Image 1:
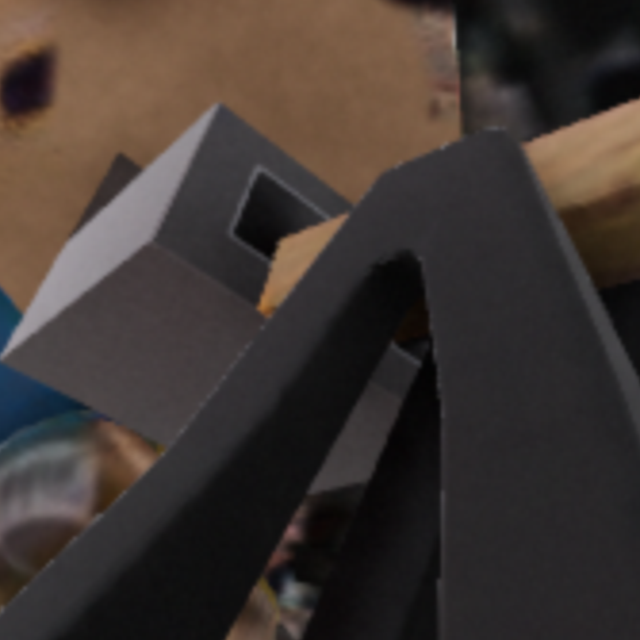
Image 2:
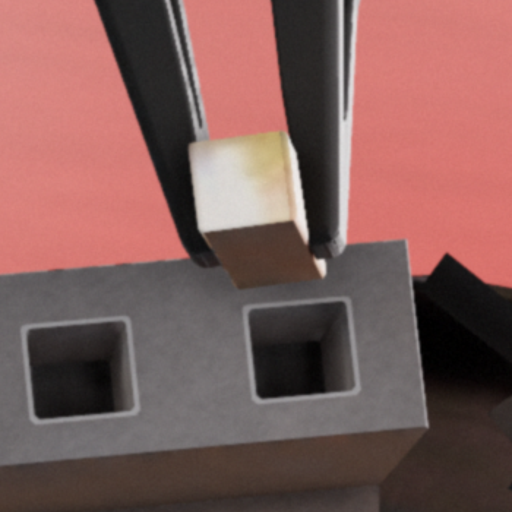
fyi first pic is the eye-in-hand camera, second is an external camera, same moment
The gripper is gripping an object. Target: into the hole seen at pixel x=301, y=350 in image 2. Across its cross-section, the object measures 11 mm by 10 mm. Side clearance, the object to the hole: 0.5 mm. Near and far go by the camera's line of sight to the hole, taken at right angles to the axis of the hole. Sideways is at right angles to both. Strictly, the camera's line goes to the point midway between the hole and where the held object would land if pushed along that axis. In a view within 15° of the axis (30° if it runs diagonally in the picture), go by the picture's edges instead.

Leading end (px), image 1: (300, 300)
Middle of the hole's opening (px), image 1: (284, 227)
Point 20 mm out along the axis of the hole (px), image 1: (392, 157)
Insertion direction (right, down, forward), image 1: [-0.65, 0.33, 0.68]
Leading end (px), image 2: (276, 243)
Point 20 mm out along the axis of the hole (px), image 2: (319, 321)
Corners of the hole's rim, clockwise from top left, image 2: (247, 309), (345, 300), (355, 390), (257, 399)
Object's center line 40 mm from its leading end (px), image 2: (248, 192)
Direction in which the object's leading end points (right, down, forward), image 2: [0.05, 0.09, 0.99]
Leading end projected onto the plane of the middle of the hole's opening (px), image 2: (271, 251)
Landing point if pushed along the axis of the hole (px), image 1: (271, 315)
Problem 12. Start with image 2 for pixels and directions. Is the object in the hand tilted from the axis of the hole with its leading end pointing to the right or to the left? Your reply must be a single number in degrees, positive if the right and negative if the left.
+10
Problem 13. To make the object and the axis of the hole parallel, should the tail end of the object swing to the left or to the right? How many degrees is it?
Right, 10°
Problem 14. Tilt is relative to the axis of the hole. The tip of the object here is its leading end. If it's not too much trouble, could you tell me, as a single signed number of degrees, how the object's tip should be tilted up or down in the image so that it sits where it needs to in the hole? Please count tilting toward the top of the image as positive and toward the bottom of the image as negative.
-2°
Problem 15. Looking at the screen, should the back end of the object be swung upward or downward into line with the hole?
upward
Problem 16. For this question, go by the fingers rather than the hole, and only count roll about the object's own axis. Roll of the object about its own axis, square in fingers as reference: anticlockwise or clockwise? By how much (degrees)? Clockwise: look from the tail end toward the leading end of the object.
Clockwise, 2°
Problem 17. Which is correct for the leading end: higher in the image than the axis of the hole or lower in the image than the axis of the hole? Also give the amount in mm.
Higher, 11.8 mm
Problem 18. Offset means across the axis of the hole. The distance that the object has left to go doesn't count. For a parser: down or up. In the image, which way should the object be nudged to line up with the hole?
down
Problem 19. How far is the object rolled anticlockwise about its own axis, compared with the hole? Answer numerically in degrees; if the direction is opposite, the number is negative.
+1
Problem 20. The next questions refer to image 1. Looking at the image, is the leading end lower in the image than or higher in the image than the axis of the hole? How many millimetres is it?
Lower, 8.3 mm
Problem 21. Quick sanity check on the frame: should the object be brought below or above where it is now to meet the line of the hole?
Above
